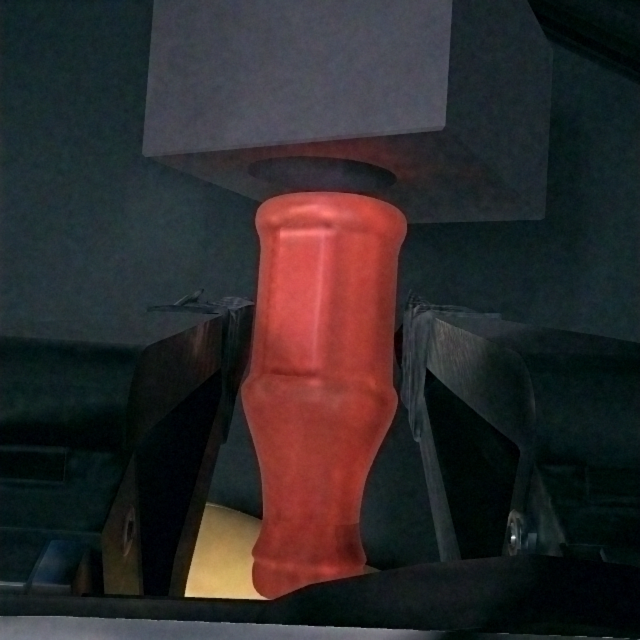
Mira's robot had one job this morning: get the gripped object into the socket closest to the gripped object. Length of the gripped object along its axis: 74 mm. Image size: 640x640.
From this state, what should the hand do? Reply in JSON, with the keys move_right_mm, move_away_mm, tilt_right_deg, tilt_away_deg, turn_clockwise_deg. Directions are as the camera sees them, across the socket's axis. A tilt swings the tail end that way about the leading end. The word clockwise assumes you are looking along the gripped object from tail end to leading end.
{"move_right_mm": -2.6, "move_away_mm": 6.8, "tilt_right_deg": 0, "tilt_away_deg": 6, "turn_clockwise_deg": 0}
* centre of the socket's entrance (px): (321, 175)
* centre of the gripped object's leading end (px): (332, 211)
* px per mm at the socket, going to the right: 4.7
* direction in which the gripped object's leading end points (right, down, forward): [0.06, -0.99, 0.15]
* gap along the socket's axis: 9 mm
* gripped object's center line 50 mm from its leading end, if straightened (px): (315, 461)
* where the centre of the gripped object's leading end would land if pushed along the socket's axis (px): (334, 168)
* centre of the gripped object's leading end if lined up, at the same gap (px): (319, 217)
